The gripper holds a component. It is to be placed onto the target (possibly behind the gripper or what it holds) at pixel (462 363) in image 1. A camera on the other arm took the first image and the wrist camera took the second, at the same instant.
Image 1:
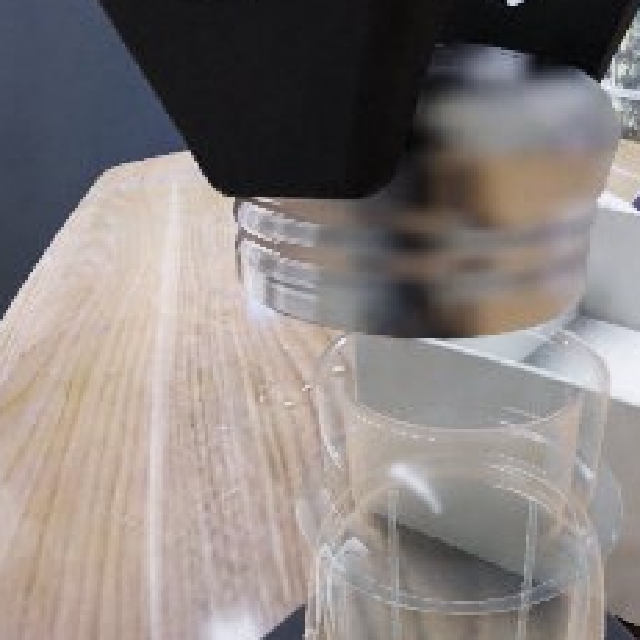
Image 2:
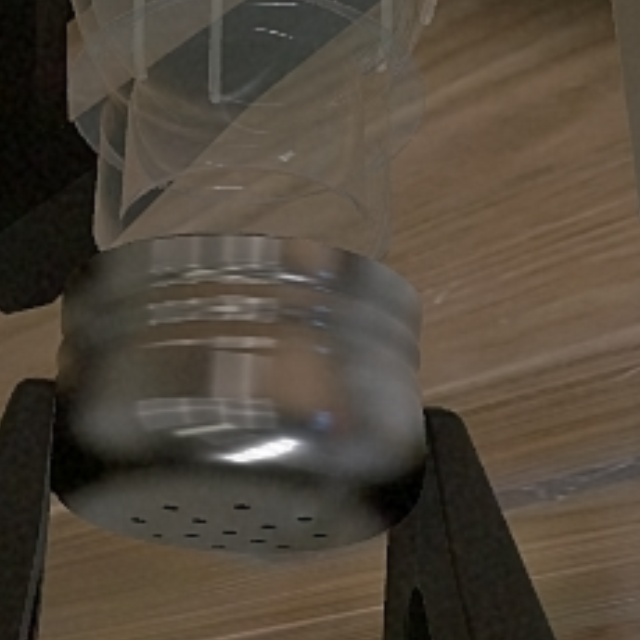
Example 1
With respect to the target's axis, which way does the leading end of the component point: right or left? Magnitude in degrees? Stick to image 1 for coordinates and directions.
Left, 4°

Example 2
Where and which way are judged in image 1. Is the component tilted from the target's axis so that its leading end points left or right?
Left

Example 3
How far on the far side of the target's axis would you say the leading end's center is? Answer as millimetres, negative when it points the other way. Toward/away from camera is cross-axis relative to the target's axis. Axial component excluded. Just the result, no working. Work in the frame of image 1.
2

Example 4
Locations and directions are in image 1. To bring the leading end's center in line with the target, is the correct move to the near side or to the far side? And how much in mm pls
Near side, 2 mm

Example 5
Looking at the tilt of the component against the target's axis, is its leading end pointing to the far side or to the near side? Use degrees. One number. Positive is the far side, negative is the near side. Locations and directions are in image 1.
4

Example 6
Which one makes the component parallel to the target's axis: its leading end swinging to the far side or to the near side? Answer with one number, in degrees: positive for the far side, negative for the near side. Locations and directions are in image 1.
-4
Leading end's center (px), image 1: (411,259)
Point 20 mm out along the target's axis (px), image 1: (466,167)
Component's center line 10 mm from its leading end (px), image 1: (418,160)
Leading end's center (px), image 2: (241,305)
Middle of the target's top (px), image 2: (243,237)
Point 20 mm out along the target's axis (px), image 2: (238,423)
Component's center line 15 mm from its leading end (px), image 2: (233,462)
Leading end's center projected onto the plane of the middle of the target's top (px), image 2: (244,209)
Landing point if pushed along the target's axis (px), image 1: (413,353)

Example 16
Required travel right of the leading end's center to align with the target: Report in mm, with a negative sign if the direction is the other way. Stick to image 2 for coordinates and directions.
0
